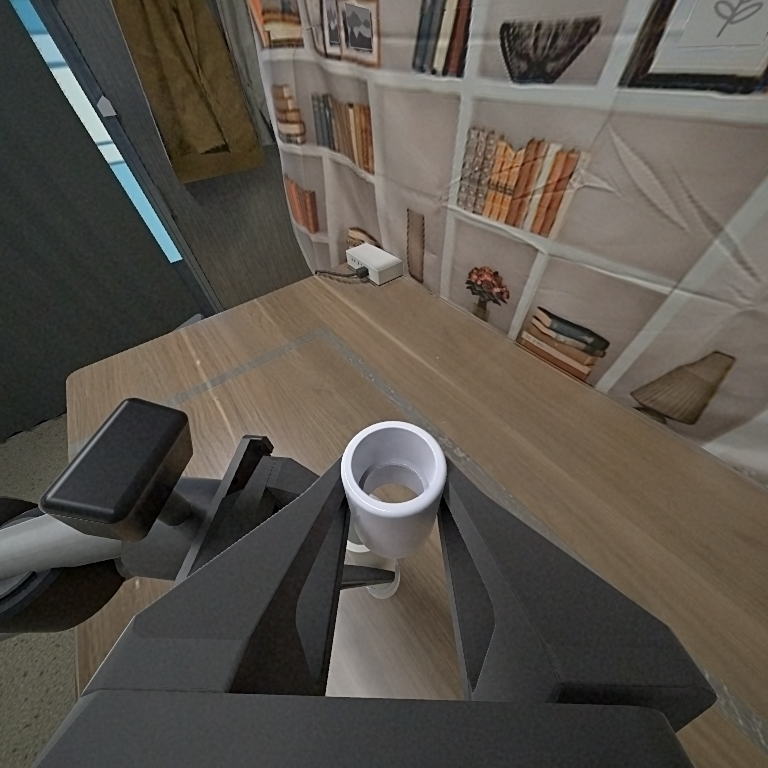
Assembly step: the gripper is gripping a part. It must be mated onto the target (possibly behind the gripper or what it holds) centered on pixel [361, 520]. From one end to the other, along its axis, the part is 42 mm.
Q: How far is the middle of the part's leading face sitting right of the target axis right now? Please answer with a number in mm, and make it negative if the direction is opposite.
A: 14

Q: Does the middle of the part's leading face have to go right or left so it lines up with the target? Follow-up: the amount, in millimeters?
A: left, 14 mm

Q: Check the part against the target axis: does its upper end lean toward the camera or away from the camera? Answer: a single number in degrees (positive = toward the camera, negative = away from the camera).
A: -4

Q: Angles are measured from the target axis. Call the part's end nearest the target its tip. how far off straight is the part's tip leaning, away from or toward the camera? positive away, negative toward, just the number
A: -4°

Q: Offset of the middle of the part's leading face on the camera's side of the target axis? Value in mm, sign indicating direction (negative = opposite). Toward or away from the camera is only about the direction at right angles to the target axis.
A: 6

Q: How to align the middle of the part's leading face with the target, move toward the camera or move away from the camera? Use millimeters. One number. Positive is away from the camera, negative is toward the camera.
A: 6

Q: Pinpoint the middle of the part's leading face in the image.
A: (393, 514)

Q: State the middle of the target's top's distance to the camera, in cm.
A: 14.9 cm

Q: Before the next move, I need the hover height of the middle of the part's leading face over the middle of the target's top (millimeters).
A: 17 mm

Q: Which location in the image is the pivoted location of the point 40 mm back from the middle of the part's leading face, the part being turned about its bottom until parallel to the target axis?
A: (390, 474)

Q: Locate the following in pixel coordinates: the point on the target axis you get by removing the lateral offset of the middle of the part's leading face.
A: (357, 509)

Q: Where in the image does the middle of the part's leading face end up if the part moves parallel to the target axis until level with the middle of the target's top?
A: (394, 525)
